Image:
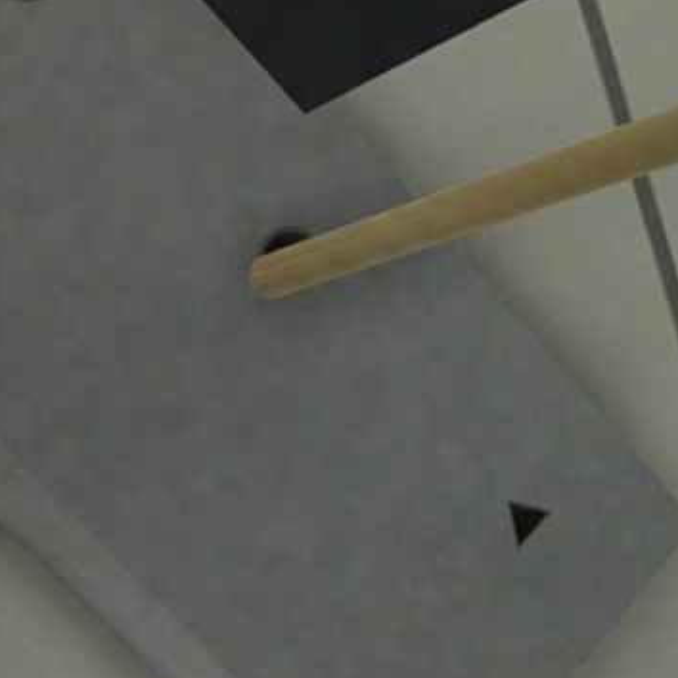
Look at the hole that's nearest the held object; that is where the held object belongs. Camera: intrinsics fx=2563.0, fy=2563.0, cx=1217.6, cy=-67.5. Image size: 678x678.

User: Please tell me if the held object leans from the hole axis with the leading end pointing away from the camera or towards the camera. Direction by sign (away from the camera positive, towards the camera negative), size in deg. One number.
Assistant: -8
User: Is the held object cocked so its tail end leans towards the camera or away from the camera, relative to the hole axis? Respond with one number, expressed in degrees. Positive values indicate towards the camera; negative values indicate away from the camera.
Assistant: -8
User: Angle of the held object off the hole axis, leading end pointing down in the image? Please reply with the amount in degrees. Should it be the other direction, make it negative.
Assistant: 9
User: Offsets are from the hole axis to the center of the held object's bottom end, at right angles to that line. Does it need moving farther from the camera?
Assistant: Yes.
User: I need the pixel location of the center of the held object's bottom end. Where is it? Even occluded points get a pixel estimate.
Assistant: (265, 278)
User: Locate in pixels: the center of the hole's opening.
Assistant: (289, 259)
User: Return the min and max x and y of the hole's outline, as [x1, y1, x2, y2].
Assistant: [262, 231, 316, 286]
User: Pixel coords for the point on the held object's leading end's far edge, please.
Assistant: (285, 277)
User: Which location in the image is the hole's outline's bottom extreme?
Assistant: (290, 287)
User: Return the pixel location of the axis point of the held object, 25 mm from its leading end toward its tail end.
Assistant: (391, 234)
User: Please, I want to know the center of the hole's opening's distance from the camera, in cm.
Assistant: 32.9 cm
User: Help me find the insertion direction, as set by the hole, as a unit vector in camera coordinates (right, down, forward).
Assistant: [-0.69, 0.12, 0.71]
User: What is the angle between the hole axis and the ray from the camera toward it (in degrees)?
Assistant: 24
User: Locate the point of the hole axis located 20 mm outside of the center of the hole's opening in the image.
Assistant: (365, 253)
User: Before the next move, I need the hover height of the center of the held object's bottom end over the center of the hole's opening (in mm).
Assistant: 9.6
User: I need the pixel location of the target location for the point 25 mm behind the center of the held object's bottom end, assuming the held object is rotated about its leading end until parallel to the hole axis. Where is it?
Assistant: (364, 271)
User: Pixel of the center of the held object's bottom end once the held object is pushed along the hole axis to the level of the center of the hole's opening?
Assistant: (231, 280)
